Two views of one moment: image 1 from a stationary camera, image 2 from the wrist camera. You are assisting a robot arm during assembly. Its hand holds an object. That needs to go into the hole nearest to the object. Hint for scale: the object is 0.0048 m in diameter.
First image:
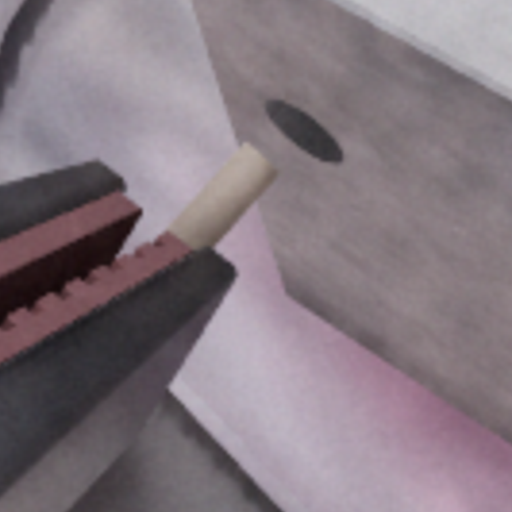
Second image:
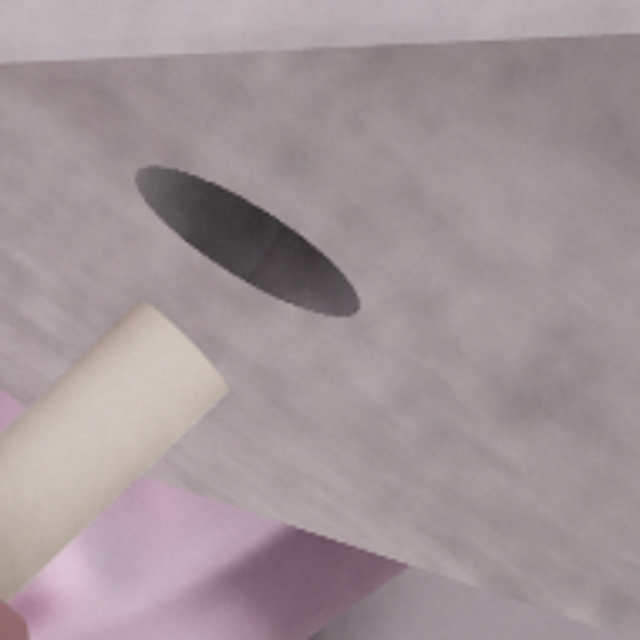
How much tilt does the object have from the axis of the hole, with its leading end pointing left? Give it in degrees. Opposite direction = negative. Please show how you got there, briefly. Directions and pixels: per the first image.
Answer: Leading end at (262,157)
10 mm back along its center line: (192,235)
If it were straight, that would be at (200,238)
The difference has a component of 7.7 px left
At about 10.25 px/mm, that's 7.7 / 10.25 = 0.8 mm
Its rear end leans asin(0.8 / 10) = 5° that way, so its leading end points right
Final answer: -5
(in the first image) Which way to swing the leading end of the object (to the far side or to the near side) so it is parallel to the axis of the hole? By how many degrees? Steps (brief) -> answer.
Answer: If it were straight, the object would be seen about 74° from end-on
It's seen about 87° from end-on
Its rear end leans 87 - 74 = 13° to the far side, so its leading end points to the near side
Final answer: Far side, 13°
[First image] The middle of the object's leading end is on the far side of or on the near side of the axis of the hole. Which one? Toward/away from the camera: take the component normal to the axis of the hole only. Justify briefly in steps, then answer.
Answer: The first image: leading end at (262,157), hole at (303,131)
The second image: leading end at (183,345), hole at (245,242)
Let g be the gap along the axis, d the offset away from the first image's camera, and s the offset to the right in the first image
s ≈ -1.6 mm
In the first image it looks 4.5 mm out along the axis: 0.95 g + 0.31 d = 4.5
In the second image it looks 0.2 mm across the axis (right is positive): -0.78 d + 0.63 s = 0.2
Solving: g = 5.2 mm, d = -1.5 mm
Final answer: Near side
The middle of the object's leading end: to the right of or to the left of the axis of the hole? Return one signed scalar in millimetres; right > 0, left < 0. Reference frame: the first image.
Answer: -1.6
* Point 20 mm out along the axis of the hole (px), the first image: (180,291)
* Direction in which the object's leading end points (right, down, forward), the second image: [0.72, -0.69, -0.02]
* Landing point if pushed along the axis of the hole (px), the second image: (257,231)
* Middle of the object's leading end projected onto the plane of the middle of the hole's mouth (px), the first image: (293,117)
